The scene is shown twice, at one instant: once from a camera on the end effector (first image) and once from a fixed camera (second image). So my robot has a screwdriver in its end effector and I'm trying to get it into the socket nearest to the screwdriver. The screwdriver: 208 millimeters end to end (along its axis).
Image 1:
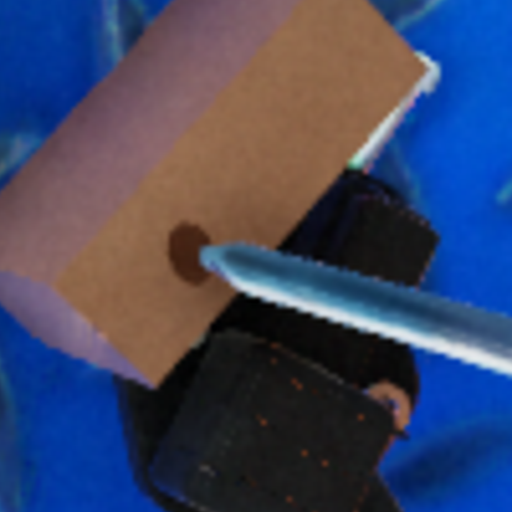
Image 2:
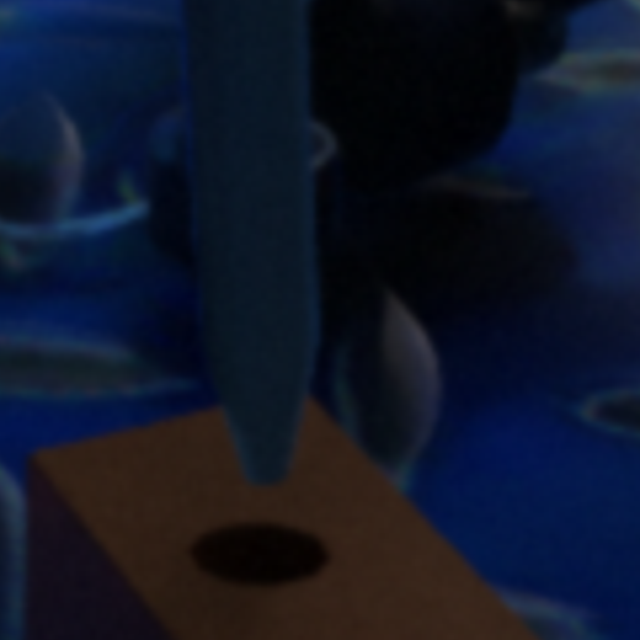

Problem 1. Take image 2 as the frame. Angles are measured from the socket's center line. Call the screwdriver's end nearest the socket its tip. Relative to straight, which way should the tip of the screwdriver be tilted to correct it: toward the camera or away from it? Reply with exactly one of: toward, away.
toward
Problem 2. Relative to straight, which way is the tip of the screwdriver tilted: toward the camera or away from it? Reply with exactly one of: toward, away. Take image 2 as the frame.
away
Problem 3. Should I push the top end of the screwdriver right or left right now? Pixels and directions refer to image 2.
Right
